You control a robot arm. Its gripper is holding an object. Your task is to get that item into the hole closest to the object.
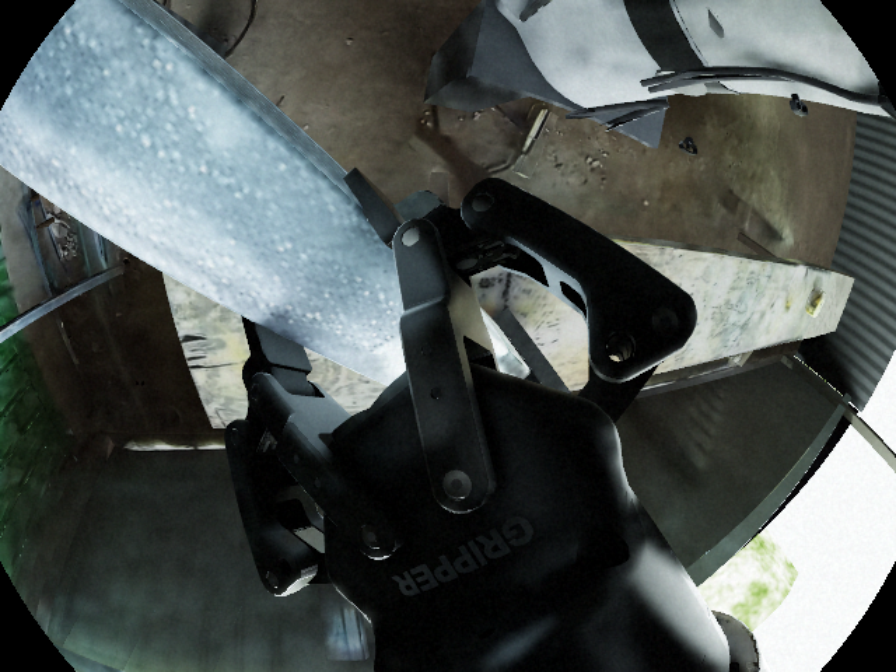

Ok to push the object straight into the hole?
Not yet. Swing the object's rear end 6° right, pivoting on its leading end. Then push it straight in.
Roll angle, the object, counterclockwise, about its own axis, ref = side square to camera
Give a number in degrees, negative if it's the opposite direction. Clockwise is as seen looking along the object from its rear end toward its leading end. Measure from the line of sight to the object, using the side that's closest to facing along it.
-19
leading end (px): (481,369)
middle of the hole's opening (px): (493,380)
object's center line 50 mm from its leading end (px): (443,341)
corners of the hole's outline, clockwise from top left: (448,375), (506,334), (543,386), (479,430)
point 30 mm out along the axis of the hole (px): (480,368)
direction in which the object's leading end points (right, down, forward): [0.50, 0.39, 0.77]
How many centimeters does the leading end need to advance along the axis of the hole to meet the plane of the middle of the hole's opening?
Hard to tell from this far: probably 1.70 to 4.40 cm. A closer look would help.
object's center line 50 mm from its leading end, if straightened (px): (451,341)
